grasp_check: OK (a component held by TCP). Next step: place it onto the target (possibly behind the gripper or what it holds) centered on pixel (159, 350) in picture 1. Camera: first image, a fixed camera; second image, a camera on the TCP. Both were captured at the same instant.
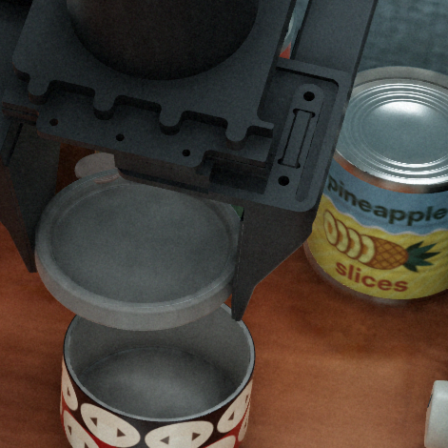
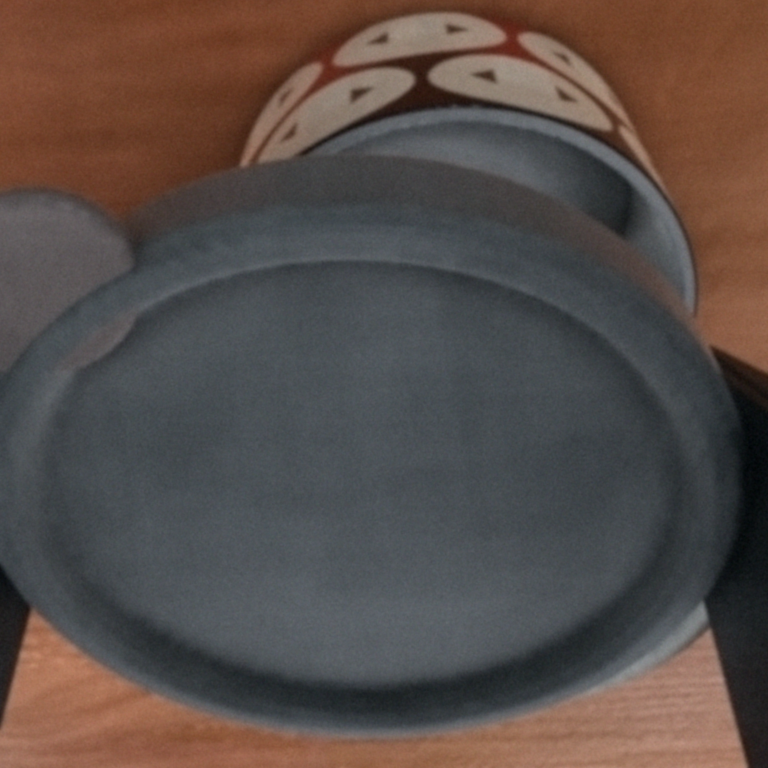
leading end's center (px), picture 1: [140, 256]
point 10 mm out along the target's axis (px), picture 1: [161, 328]
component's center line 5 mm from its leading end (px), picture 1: [140, 245]
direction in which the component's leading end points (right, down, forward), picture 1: [-0.11, 0.74, 0.67]
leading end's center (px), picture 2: [362, 473]
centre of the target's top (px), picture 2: [450, 338]
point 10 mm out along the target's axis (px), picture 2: [456, 388]
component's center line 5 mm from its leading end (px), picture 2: [361, 512]
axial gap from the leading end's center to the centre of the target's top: 31.7 mm
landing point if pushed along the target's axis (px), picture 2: [365, 288]
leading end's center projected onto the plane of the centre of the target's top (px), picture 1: [135, 325]

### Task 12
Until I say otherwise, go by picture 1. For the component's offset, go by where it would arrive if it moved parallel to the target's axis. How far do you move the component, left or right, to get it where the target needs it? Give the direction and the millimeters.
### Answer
8.7 mm right

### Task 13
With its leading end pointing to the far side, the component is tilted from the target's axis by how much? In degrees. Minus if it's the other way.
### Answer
-1

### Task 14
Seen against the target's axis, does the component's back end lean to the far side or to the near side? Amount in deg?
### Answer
far side, 1 degree

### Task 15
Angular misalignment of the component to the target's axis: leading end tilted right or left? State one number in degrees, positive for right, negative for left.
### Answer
1

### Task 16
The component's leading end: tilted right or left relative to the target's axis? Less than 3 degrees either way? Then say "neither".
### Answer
neither

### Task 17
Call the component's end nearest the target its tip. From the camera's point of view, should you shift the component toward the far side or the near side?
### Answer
The near side

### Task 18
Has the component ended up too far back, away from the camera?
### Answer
Yes

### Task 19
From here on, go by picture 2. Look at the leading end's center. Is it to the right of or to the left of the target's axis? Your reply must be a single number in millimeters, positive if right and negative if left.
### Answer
-10.5

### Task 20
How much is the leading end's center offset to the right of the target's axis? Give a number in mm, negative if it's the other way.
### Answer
-10.5

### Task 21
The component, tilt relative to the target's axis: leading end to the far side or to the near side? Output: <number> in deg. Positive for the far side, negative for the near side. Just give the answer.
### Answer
0

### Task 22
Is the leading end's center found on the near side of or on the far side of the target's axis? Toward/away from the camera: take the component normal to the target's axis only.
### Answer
near side

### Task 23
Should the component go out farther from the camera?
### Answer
Yes
